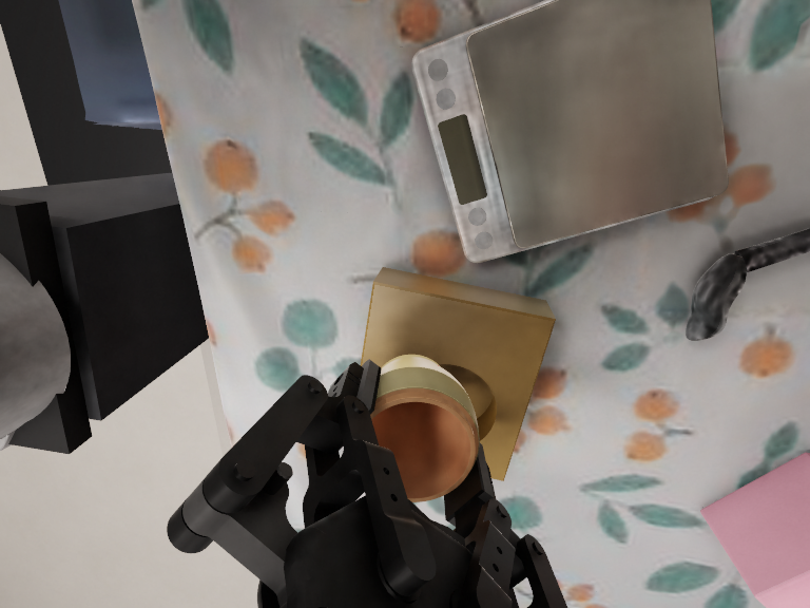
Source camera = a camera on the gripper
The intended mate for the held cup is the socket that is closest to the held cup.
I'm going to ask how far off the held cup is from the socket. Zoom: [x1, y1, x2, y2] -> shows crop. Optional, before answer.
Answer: [290, 230, 550, 490]
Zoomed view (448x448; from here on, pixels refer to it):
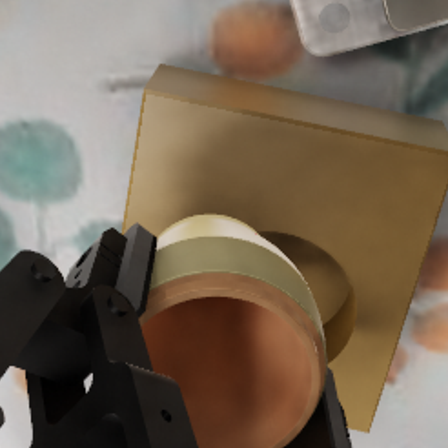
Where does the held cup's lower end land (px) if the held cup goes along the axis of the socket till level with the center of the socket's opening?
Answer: [211, 264]
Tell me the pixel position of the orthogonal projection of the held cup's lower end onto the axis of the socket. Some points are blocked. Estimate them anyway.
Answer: [267, 318]
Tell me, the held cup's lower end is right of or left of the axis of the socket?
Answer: Left
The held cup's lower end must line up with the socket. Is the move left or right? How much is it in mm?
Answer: Right, 19.9 mm
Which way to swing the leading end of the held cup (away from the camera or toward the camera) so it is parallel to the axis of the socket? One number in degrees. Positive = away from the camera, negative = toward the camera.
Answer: -3
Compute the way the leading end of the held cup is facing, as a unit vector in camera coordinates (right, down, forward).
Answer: [-0.01, -0.30, 0.95]
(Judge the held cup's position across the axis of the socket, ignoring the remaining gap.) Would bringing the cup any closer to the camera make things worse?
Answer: Yes
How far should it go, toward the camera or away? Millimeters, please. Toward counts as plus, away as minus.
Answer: -13.1 mm
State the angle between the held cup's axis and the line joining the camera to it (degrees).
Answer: 28 deg
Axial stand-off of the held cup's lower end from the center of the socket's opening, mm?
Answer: 5.2 mm
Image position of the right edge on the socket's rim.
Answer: [355, 322]
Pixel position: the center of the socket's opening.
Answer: [268, 309]
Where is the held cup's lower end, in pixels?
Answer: [209, 272]
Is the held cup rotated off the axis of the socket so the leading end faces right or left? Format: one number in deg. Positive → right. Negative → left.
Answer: -7
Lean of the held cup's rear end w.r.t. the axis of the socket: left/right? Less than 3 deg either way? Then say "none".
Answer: Right
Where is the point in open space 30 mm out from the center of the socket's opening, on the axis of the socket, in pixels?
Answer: [264, 368]
